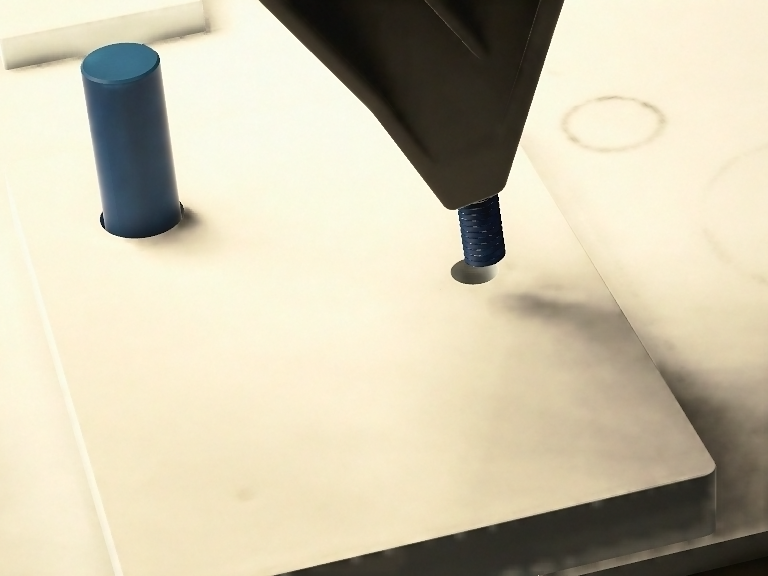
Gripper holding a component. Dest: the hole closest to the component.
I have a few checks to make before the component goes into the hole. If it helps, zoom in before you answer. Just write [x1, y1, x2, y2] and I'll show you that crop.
[420, 140, 650, 370]
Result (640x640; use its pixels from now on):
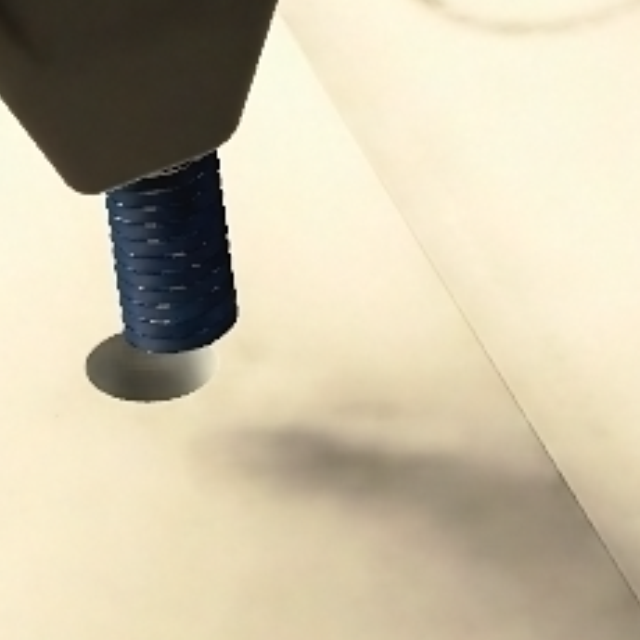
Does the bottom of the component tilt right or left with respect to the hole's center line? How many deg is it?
3 deg right
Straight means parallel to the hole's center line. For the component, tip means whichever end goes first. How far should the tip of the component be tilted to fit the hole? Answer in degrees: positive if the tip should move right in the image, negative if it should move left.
-3°
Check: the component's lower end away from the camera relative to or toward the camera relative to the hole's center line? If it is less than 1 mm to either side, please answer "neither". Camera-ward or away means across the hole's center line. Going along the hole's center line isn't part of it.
toward
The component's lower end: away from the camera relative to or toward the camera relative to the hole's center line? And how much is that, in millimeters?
8 mm toward
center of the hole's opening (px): (151, 362)
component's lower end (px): (181, 323)
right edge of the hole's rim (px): (217, 358)
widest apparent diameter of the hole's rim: 131 px
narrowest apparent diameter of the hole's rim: 74 px
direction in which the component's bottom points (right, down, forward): [0.13, 0.83, 0.54]
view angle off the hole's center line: 56 deg
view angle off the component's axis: 58 deg
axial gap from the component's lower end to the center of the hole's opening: 9 mm
